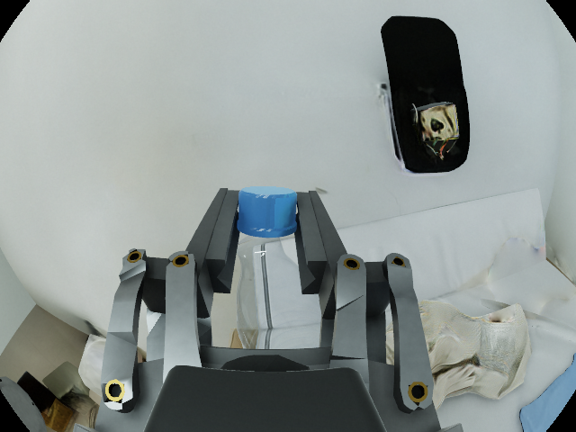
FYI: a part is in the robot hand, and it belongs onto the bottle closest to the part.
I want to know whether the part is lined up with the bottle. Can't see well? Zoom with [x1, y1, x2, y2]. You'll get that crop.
[220, 160, 340, 280]
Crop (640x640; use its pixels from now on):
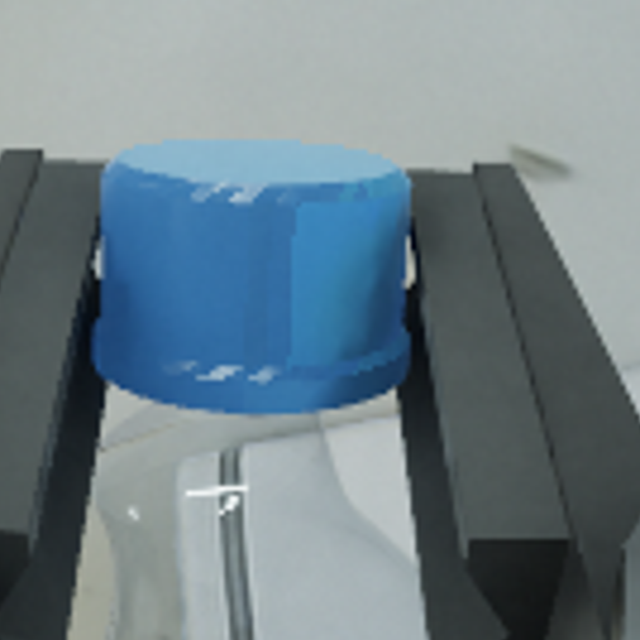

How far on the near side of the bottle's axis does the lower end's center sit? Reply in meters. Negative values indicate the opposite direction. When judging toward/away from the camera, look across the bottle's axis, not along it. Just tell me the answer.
-0.0002

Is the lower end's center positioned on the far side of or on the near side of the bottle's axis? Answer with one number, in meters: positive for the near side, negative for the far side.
-0.0002
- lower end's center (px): (250, 359)
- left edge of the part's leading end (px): (93, 360)

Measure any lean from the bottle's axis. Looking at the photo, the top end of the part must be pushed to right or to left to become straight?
left
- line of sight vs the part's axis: 72°
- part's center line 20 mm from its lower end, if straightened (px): (202, 182)
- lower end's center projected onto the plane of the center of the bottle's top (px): (269, 423)

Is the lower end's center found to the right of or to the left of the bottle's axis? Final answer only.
right
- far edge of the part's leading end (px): (227, 314)
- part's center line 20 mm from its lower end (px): (257, 167)

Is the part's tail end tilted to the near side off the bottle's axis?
no

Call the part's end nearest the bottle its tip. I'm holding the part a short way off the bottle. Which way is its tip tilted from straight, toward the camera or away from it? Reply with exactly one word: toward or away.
toward
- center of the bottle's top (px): (202, 445)
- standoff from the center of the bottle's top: 0.0081 m
